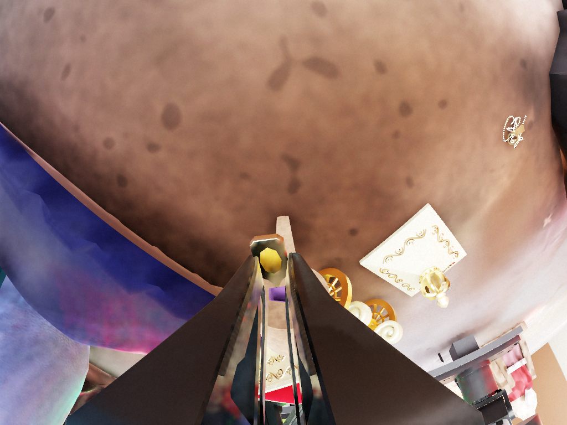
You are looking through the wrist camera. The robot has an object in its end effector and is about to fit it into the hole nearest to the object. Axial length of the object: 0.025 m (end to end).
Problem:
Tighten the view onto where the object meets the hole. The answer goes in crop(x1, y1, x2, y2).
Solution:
crop(210, 210, 370, 370)
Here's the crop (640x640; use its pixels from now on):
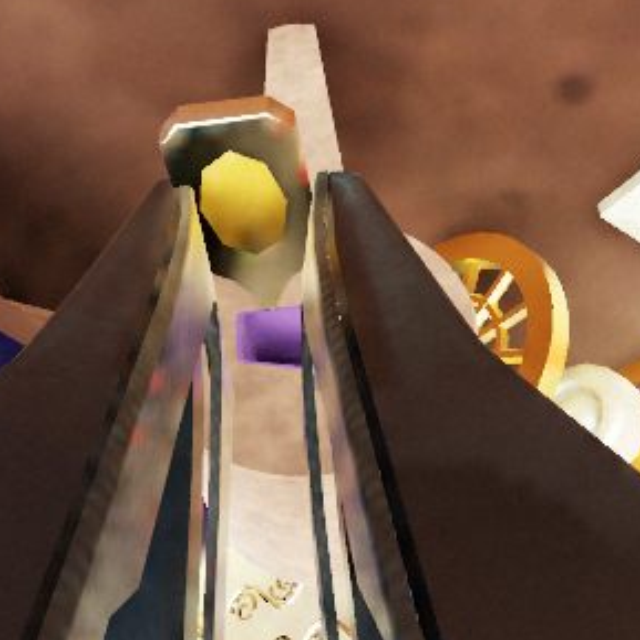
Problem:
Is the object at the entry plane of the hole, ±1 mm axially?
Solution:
No
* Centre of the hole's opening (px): (311, 335)
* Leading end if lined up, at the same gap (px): (285, 211)
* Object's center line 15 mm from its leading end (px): (245, 194)
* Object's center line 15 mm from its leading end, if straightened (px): (248, 202)
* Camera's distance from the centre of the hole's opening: 13.0 cm
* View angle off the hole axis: 37°
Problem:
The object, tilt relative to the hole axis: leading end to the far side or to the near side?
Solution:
Near side
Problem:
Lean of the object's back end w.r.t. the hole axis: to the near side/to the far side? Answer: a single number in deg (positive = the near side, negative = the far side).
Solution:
-4
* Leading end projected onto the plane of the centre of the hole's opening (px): (303, 421)
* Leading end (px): (273, 303)
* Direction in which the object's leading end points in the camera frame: [0.16, 0.84, 0.51]
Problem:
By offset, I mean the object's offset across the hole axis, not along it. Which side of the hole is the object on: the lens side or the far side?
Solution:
the lens side
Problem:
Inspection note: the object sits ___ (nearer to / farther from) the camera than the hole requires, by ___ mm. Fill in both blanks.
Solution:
Nearer to, 12.3 mm
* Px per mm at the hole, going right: 8.0
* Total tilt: 4°
